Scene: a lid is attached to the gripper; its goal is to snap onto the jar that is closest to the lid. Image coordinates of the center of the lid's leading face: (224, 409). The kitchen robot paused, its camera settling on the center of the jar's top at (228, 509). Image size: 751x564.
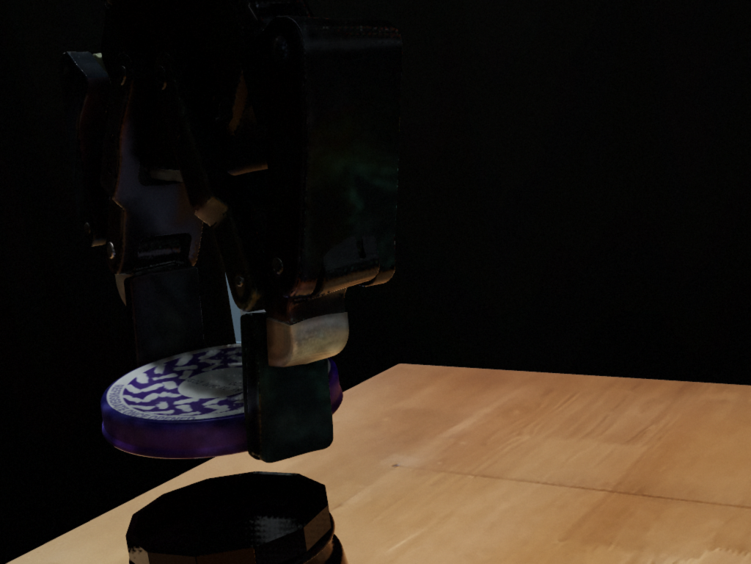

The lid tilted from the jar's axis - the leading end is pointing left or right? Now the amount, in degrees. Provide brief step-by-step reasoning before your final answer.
Leading end at (224, 409)
10 mm back along its center line: (219, 376)
If it were straight, that would be at (219, 375)
The difference has a component of 0.4 px right
At about 3.62 px/mm, that's 0.4 / 3.62 = 0.1 mm
Its top leans asin(0.1 / 10) = 1° that way, so its leading end points left
=> 1° left

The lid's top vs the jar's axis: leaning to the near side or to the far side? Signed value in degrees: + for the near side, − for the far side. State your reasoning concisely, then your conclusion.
Leading end at (224, 409)
10 mm back along its center line: (219, 376)
If it were straight, that would be at (219, 375)
The difference has a component of 0.6 px to the near side
At about 0.88 px/mm, that's 0.6 / 0.88 = 0.7 mm
Its top leans asin(0.7 / 10) = 4° that way, so its leading end points to the far side
=> 4

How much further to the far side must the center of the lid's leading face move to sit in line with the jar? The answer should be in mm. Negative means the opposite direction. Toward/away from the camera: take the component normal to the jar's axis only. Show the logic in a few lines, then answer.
Leading end at (224, 409), jar at (228, 509)
Gap along the axis ≈ 33.8 mm
Pushed straight on, it lands at (241, 521)
Its miss has a component of 14.6 px to the near side
Scale that way ≈ 1.31 px/mm
Offset = 14.6 / 1.31 = 11.1 mm
=> 11.1

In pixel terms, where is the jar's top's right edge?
(328, 490)

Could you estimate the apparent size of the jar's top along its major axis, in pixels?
205

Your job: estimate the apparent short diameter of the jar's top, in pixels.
76

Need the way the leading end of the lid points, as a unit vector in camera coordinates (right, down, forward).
[0.09, 0.97, 0.23]

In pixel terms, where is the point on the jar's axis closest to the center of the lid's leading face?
(212, 401)
